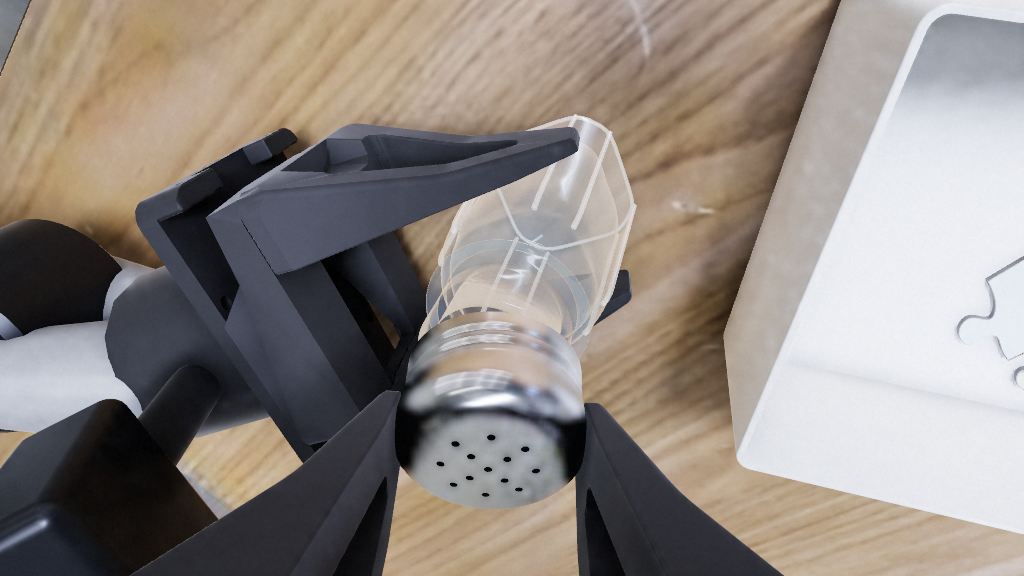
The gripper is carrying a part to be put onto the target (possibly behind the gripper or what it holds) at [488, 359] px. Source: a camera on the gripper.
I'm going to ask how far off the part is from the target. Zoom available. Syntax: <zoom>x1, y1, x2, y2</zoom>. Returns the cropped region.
<zoom>300, 236, 640, 576</zoom>
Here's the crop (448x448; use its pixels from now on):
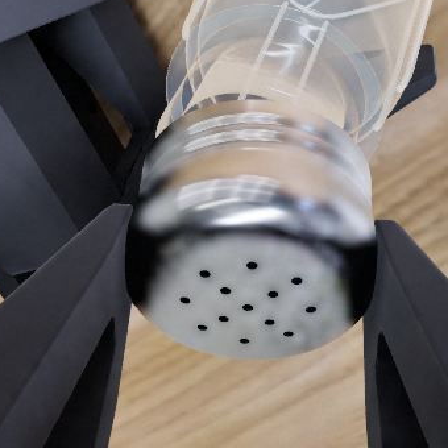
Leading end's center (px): (256, 184)
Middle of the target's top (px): (248, 162)
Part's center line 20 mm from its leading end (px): (249, 299)
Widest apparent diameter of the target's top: 198 px
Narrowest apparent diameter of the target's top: 151 px
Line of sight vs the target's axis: 40°
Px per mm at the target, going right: 6.6
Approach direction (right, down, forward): [0.22, -0.50, 0.84]
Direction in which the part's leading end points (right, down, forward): [0.03, -0.63, 0.78]
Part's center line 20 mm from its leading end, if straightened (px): (217, 281)
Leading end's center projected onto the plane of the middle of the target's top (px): (264, 164)

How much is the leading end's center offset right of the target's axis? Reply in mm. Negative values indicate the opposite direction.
2.3

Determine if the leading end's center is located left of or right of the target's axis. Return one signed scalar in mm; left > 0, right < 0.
-2.3

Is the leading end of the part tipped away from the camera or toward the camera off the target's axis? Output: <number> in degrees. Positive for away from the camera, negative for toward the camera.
-4

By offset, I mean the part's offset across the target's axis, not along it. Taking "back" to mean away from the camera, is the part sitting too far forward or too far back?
too far forward

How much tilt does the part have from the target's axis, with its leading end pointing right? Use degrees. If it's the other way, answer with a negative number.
-13

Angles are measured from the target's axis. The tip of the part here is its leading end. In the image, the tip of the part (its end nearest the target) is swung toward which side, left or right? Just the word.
left
